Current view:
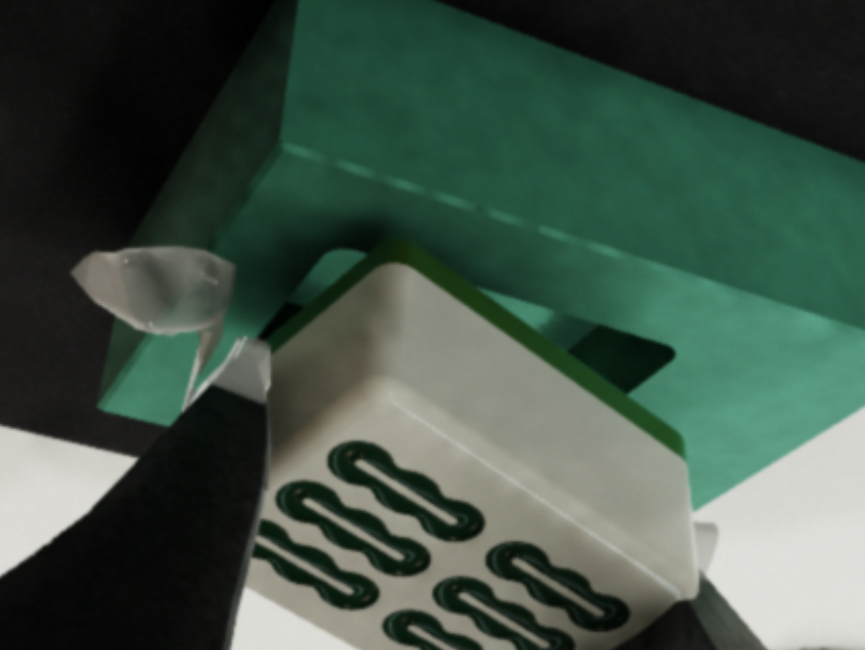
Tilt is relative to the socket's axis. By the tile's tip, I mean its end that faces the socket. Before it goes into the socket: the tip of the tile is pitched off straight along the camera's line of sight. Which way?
Away from the lens
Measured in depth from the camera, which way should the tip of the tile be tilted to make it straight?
Toward the camera
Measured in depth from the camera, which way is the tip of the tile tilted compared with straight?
Away from the camera
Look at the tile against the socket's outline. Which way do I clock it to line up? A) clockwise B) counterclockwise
B
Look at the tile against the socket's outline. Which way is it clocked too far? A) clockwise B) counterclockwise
A
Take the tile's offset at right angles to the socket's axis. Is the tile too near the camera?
Yes
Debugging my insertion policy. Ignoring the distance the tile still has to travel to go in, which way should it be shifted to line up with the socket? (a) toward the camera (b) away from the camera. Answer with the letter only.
b
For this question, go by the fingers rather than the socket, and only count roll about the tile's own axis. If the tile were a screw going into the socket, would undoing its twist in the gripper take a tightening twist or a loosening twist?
It would take a loosening twist of 13 degrees.
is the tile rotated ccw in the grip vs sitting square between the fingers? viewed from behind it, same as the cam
no
